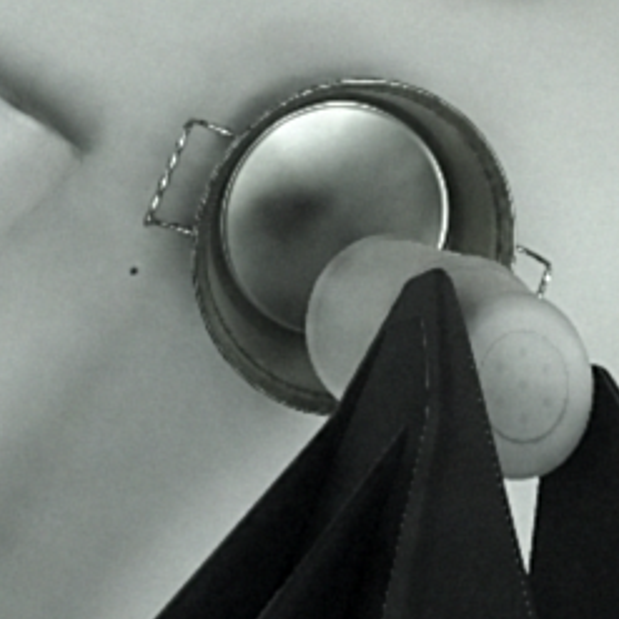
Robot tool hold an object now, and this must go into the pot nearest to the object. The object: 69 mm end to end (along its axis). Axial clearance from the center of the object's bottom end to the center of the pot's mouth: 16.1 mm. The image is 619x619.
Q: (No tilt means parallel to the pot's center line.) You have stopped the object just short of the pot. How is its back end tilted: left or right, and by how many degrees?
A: Right, 2°
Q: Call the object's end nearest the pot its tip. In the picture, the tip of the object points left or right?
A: left
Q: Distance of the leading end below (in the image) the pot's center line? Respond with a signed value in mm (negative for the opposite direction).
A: 16.1
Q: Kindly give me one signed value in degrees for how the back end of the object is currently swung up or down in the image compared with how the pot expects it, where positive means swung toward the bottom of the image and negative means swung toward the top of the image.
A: -12°
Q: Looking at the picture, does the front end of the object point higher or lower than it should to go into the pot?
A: lower
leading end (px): [388, 321]
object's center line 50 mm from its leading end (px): [471, 360]
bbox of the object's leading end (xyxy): [305, 234, 464, 414]
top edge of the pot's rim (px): [366, 82]
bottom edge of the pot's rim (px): [366, 411]
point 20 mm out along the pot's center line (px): [385, 265]
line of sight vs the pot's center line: 21°
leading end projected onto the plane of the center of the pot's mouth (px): [372, 300]
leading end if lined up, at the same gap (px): [381, 261]
